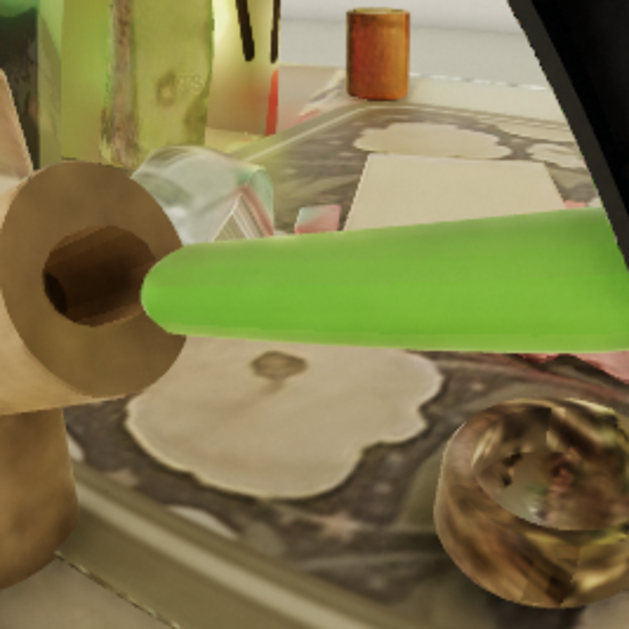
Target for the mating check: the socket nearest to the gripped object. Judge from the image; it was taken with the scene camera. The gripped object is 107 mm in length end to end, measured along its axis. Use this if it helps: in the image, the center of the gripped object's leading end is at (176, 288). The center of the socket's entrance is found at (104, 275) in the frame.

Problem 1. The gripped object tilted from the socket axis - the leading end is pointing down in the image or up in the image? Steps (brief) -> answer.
Leading end at (176, 288)
30 mm back along its center line: (404, 285)
If it were straight, that would be at (387, 216)
The difference has a component of 70.8 px down in the image
At about 10.52 px/mm, that's 70.8 / 10.52 = 6.7 mm
Its back end leans asin(6.7 / 30) = 13° that way, so its leading end points up in the image
=> up

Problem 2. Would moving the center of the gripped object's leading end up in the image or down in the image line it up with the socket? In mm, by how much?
4.4 mm up

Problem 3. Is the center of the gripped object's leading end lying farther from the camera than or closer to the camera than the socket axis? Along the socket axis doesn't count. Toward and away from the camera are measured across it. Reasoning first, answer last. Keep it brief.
Leading end at (176, 288), socket at (104, 275)
Gap along the axis ≈ 7.7 mm
Pushed straight in, it lands at (136, 300)
Its miss has a component of 21.7 px farther from the camera
Scale that way ≈ 6.1 px/mm
Offset = 21.7 / 6.1 = 3.6 mm
=> farther

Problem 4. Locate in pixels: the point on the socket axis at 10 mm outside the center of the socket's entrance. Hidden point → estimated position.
(155, 255)

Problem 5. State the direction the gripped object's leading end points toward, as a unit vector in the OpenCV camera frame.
[-0.73, 0.10, 0.67]

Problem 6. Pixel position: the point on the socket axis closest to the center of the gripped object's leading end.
(143, 260)

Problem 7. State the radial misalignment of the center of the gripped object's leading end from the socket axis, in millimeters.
5.6
